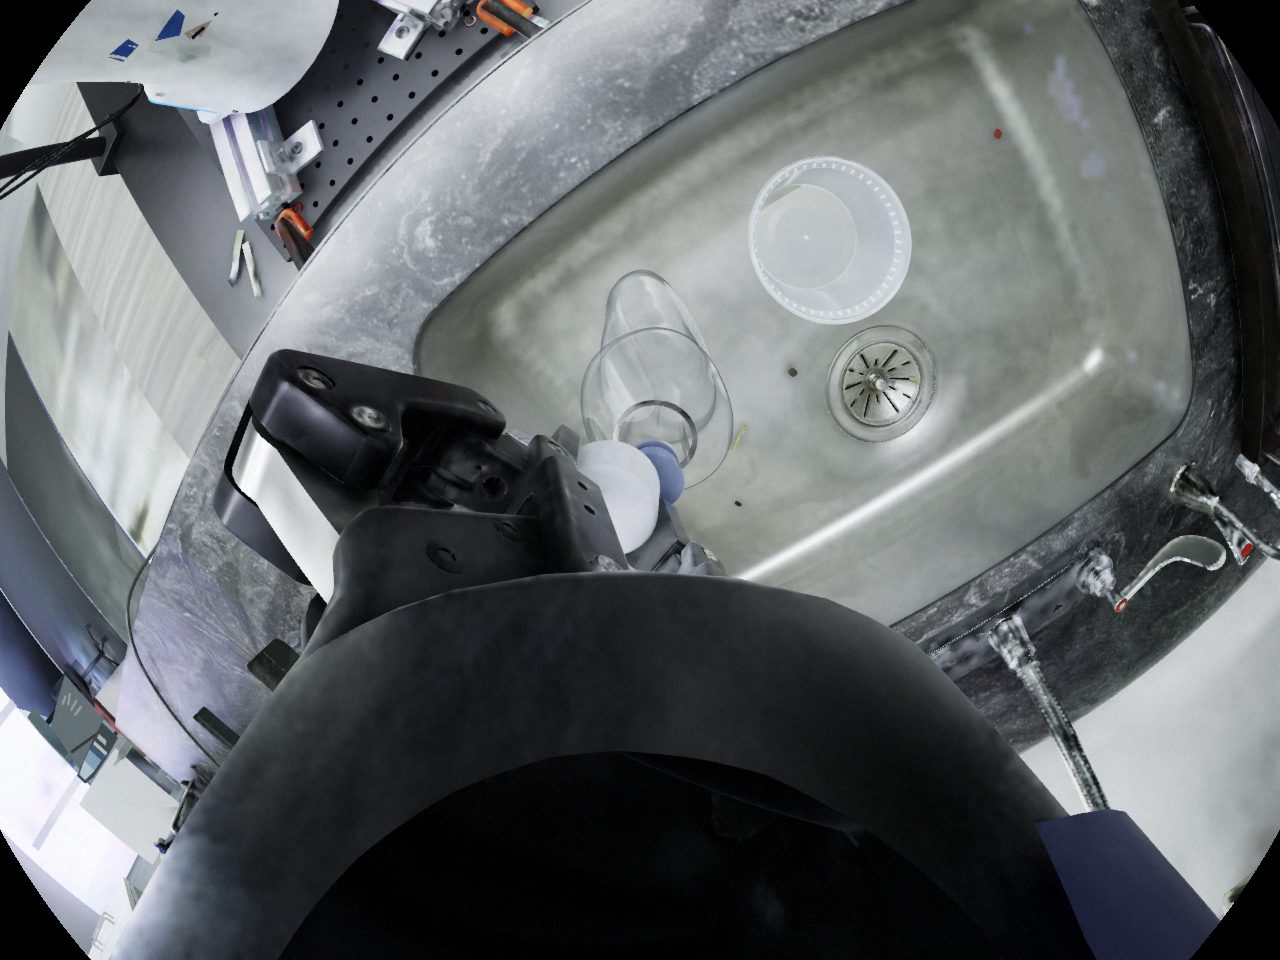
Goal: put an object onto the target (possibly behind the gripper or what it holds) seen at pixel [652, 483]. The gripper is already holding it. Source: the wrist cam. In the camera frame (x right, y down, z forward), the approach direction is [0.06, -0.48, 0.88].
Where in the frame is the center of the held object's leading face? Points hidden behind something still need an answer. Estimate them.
[609, 486]
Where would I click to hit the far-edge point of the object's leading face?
[604, 527]
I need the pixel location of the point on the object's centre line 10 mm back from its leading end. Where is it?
[606, 501]
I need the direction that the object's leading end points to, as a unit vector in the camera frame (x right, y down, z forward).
[0.06, -0.46, 0.89]
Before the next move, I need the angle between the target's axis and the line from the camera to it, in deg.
29.0°
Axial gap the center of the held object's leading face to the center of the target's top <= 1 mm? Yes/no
yes
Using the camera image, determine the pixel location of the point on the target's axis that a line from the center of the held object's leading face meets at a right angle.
[652, 484]
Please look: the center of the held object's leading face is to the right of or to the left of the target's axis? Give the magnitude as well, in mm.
left, 13.2 mm
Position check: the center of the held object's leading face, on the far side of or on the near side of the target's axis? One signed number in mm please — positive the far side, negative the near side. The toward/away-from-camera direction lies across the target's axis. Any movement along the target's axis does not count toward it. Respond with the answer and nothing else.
2.8
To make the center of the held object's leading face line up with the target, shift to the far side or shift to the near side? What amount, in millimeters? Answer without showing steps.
near side, 2.8 mm
